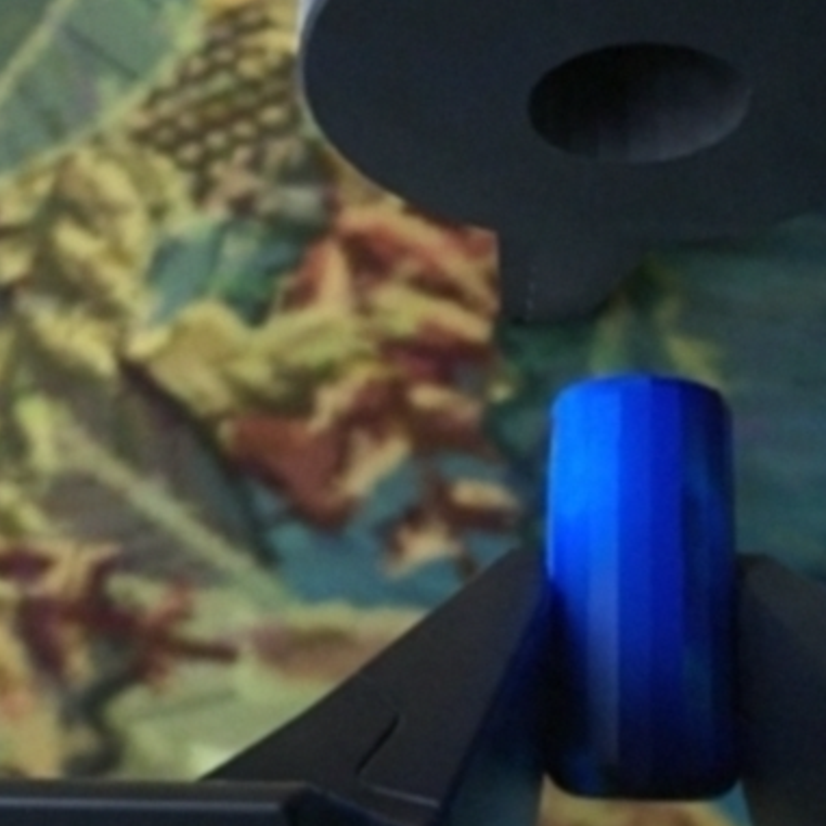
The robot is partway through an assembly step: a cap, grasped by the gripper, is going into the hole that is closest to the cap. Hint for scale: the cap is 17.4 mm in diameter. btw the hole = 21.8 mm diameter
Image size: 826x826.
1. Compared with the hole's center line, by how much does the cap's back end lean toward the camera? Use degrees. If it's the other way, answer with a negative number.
2.0

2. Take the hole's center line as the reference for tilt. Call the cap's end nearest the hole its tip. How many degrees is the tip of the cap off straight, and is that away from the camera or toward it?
2.0°, away from the camera

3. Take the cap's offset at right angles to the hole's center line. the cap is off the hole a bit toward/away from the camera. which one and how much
away, 8 mm

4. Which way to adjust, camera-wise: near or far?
Near.

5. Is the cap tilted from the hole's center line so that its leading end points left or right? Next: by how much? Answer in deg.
Right, 1.4°
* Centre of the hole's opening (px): (637, 108)
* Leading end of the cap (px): (641, 403)
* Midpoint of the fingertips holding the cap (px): (621, 601)
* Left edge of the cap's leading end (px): (552, 403)
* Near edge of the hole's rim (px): (635, 42)
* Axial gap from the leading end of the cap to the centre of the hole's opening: 28 mm
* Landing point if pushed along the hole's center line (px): (634, 147)
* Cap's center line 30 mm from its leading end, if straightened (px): (650, 724)
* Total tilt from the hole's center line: 2.4°
